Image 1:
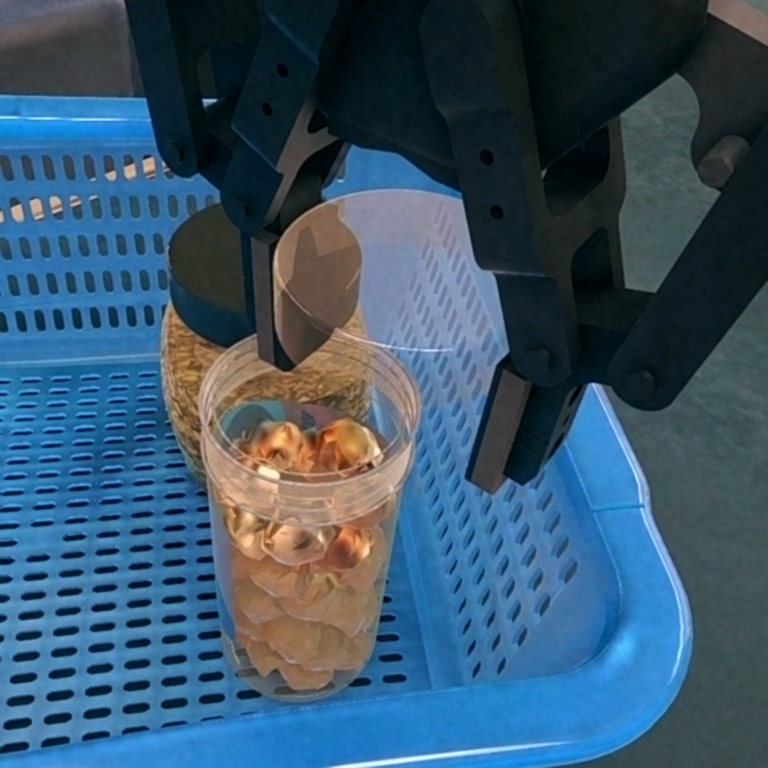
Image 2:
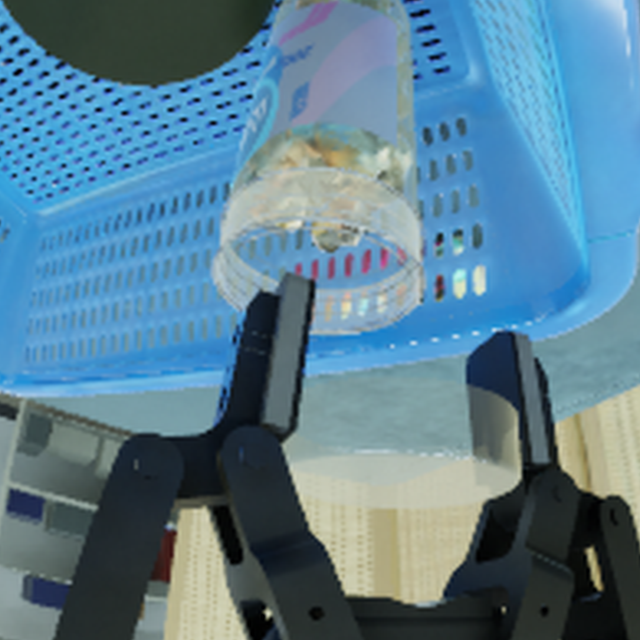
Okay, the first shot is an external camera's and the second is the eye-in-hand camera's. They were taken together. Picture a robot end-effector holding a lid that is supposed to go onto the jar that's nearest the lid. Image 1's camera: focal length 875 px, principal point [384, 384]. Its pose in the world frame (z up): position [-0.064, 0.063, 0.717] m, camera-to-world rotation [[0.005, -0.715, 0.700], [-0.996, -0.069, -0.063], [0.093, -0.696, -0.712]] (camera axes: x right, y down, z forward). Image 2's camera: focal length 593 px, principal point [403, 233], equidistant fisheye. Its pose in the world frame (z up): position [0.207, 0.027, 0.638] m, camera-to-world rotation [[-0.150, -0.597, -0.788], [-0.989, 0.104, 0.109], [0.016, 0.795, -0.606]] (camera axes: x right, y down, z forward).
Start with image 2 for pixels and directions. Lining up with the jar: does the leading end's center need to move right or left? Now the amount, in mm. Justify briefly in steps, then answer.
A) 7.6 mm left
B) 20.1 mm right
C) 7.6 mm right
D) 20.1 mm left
Leading end at [397, 424], jar at [318, 286]
Gap along the axis ≈ 35.1 mm
Pushed straight on, it lands at [396, 294]
Its miss has a component of 78.6 px right
Scale that way ≈ 3.91 px/mm
Offset = 78.6 / 3.91 = 20.1 mm
So: D
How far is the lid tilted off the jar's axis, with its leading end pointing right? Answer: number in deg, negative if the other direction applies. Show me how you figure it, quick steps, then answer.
Leading end at [397, 424]
10 mm back along its center line: [397, 465]
If it were straight, that would be at [398, 465]
The difference has a component of 1.5 px left
At about 4.48 px/mm, that's 1.5 / 4.48 = 0.3 mm
Its tail end leans asin(0.3 / 10) = 2° that way, so its leading end points right
So: 2
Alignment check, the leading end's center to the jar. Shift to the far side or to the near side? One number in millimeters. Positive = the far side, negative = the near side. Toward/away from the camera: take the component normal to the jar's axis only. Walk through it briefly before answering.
Image 2: leading end at [397, 424], jar at [318, 286]
Image 1: leading end at [403, 316], jar at [311, 398]
Let g be the gap along the axis, d the offset away from image 2's camera, and s the offset to the right in image 2
s ≈ 20.1 mm
In image 2 it looks 30.5 mm out along the axis: 0.85 g + 0.53 d - 0.04 s = 30.5
In image 1 it looks 18.3 mm out along the axis: 0.69 g - 0.7 d - 0.19 s = 18.3
Solving: g = 35.0 mm, d = 2.9 mm
So: -2.9
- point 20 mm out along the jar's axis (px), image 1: [314, 338]
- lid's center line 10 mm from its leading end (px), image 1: [406, 279]
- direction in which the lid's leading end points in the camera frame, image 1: [-0.06, 0.71, 0.70]
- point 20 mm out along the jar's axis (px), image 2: [313, 357]
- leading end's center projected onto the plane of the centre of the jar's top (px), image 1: [387, 425]
